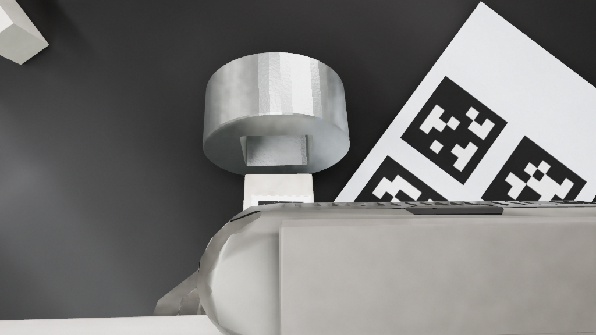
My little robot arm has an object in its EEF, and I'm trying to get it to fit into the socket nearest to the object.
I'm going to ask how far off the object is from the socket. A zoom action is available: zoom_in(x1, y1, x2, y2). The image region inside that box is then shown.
zoom_in(190, 90, 330, 230)
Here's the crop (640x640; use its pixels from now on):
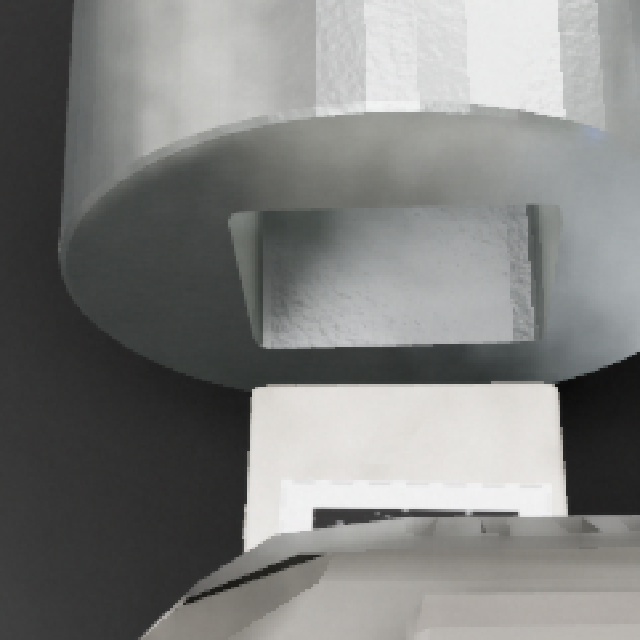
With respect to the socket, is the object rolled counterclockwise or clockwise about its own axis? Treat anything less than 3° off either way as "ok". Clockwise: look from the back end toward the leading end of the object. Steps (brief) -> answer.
Across its leading end, its midline runs from [261, 467] to [548, 464]
Matched to the socket, that would run from [261, 468] to [548, 462]
So it's rolled about 1° clockwise
So: ok
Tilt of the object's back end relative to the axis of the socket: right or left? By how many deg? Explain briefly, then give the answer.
Leading end at [405, 465]
10 mm back along its center line: [406, 548]
If it were straight, that would be at [407, 558]
The difference has a component of 1.0 px left
At about 9.83 px/mm, that's 1.0 / 9.83 = 0.1 mm
Its back end leans asin(0.1 / 10) = 1° that way, so its leading end points right
So: 1° left
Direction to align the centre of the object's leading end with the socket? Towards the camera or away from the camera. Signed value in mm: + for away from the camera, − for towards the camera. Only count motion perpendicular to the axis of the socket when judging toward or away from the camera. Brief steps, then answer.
Leading end at [405, 465], socket at [398, 281]
Gap along the axis ≈ 18.7 mm
Pushed straight in, it lands at [401, 303]
Its miss has a component of 21.8 px away from the camera
Scale that way ≈ 4.04 px/mm
Offset = 21.8 / 4.04 = 5.4 mm
So: -5.4
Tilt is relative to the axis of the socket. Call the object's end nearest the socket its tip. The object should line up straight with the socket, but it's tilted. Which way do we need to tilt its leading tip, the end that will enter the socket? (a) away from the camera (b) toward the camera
b
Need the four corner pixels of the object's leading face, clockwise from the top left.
[251, 381], [558, 378], [539, 539], [269, 543]
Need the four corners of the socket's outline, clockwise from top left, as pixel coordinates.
[226, 211], [564, 203], [545, 341], [255, 349]
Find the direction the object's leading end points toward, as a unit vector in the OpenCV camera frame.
[-0.04, -0.79, 0.61]
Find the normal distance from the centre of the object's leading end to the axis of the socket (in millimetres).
5.4
